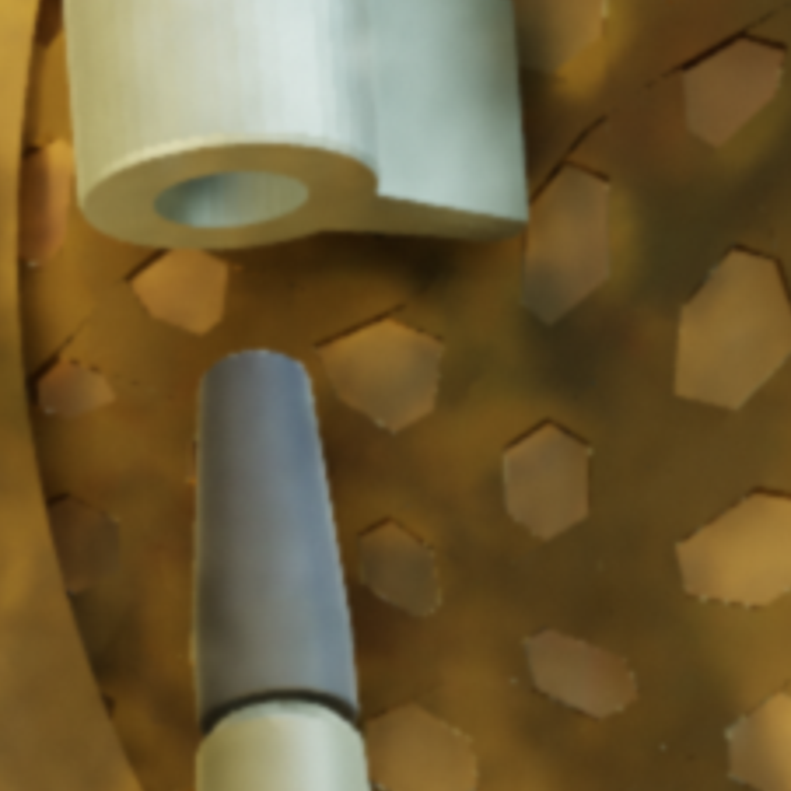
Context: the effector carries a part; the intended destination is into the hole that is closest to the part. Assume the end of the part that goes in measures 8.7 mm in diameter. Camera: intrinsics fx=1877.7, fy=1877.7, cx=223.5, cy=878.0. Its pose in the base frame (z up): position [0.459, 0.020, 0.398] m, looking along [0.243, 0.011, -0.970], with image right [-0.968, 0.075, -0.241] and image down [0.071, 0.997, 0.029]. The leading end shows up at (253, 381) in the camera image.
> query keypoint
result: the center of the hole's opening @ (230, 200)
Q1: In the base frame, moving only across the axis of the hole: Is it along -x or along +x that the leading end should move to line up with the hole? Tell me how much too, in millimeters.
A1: +x, 1.1 mm
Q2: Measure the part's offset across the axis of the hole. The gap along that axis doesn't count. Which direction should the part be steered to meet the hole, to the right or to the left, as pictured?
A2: It should be steered to the left.
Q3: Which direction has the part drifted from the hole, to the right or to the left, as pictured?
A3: It has drifted to the right.
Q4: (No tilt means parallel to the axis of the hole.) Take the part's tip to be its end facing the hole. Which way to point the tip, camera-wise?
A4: Toward the camera.
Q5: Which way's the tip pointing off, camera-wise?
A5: Away from the camera.
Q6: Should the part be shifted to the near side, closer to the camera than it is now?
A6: No
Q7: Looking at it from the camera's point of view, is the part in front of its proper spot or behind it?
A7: front
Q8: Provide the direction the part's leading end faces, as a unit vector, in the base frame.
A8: [0.07, -0.94, -0.35]
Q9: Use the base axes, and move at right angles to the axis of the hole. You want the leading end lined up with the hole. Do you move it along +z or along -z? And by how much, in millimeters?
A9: -z, 2.2 mm
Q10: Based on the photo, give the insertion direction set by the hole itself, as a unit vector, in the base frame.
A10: [0.00, -1.00, 0.00]
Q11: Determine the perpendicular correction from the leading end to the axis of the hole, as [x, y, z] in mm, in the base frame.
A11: [1.1, 0.0, -2.2]
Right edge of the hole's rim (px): (308, 193)
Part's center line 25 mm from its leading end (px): (279, 739)
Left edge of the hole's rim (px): (152, 207)
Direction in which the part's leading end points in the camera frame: [-0.06, -0.94, 0.34]
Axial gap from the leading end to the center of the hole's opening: 12.4 mm
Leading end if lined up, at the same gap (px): (244, 391)
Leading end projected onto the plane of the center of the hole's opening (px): (238, 186)
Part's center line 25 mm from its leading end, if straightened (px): (283, 773)
